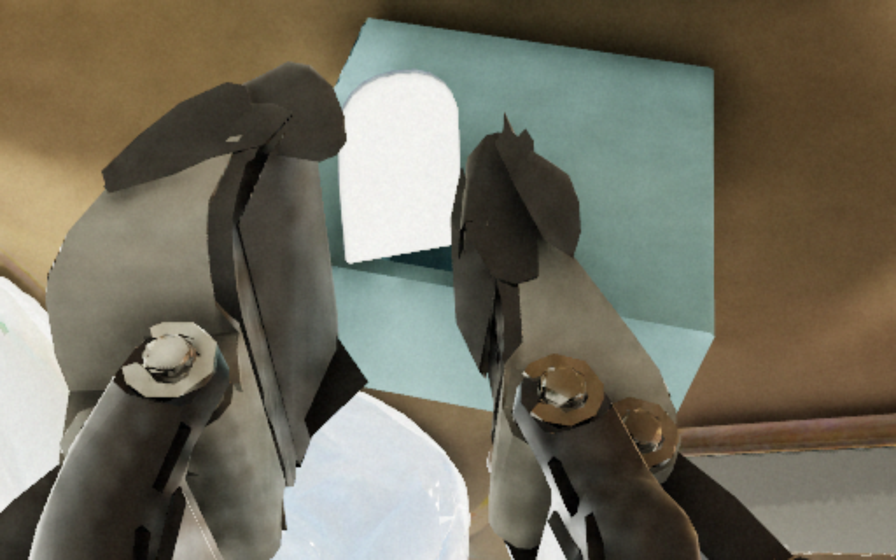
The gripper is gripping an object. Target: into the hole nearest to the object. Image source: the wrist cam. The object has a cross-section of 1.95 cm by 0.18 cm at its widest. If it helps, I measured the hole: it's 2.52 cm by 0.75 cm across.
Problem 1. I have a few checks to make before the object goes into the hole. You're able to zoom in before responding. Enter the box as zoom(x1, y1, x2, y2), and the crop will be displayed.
zoom(250, 0, 660, 410)
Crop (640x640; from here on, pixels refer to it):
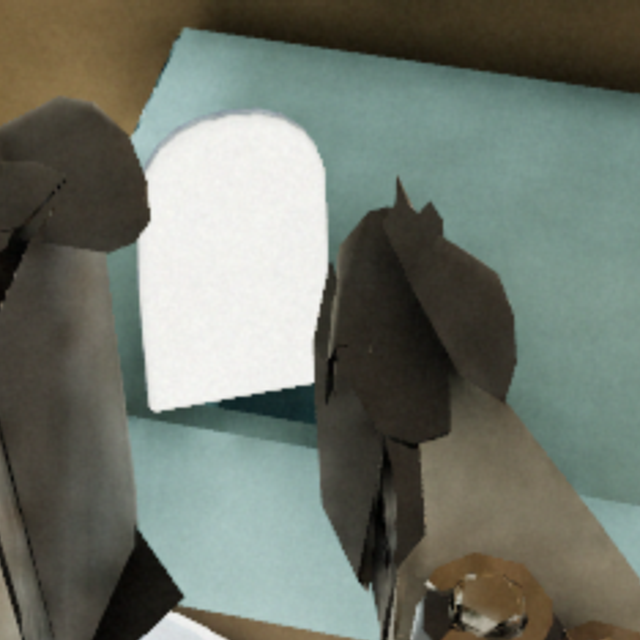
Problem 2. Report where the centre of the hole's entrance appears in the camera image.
(313, 398)
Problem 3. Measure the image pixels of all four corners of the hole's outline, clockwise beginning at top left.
(212, 355), (429, 392), (419, 443), (195, 403)
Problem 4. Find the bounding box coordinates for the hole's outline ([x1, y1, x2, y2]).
[195, 355, 429, 443]
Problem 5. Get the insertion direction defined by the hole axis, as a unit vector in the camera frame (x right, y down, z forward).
[-0.03, 0.63, 0.78]
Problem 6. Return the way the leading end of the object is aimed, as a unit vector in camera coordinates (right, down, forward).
[-0.03, 0.64, 0.77]
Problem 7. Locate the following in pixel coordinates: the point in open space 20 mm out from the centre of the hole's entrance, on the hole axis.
(320, 267)
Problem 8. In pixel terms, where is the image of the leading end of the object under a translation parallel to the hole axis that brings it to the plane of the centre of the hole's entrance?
(236, 401)
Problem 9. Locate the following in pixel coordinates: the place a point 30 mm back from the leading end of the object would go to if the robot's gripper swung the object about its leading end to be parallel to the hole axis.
(232, 179)
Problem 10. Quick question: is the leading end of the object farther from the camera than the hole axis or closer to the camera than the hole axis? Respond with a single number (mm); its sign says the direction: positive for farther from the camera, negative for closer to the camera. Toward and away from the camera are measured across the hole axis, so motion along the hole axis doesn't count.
-1
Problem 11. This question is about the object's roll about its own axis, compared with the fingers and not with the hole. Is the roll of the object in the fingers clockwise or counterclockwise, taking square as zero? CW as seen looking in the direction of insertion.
counterclockwise
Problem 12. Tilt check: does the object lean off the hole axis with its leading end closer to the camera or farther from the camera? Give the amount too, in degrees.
closer, 1°
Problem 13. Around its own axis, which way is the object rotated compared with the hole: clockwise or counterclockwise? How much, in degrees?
counterclockwise, 26°
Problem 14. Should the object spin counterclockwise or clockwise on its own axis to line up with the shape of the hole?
clockwise
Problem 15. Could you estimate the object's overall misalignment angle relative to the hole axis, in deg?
1°
